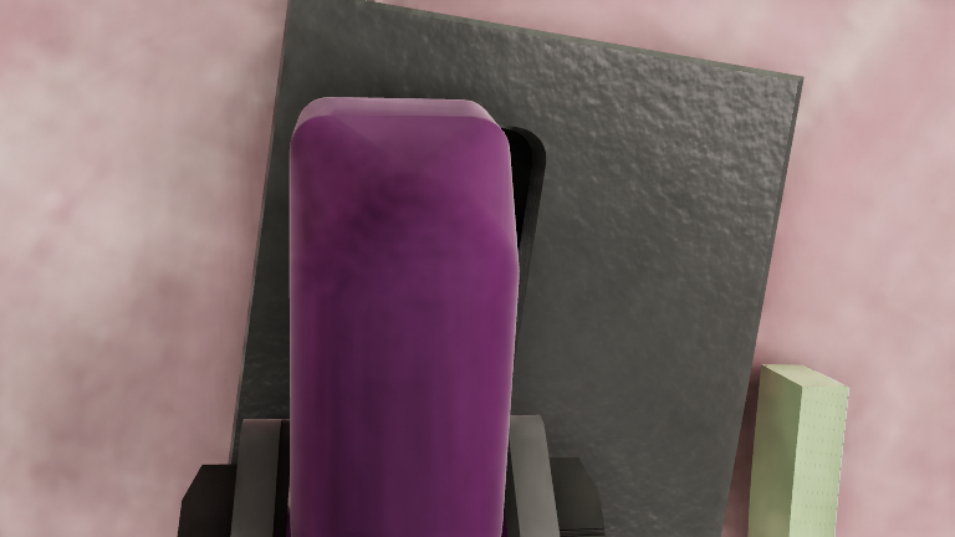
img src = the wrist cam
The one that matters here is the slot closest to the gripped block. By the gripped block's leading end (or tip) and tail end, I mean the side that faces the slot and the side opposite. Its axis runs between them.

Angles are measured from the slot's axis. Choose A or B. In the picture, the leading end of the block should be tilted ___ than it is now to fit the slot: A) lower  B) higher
A

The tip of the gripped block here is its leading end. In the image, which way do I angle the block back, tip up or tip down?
Tip down

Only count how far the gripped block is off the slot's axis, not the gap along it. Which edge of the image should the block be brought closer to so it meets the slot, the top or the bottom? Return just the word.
bottom

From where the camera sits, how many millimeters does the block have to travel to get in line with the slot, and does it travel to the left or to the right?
4.8 mm, to the right

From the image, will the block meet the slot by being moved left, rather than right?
No

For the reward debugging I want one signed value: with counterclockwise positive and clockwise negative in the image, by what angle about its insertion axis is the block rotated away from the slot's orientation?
7°

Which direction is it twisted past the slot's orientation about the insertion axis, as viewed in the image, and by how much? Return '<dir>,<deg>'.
counterclockwise,7

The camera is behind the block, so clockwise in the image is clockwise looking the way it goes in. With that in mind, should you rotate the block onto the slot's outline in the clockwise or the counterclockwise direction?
Rotate it in the clockwise direction.
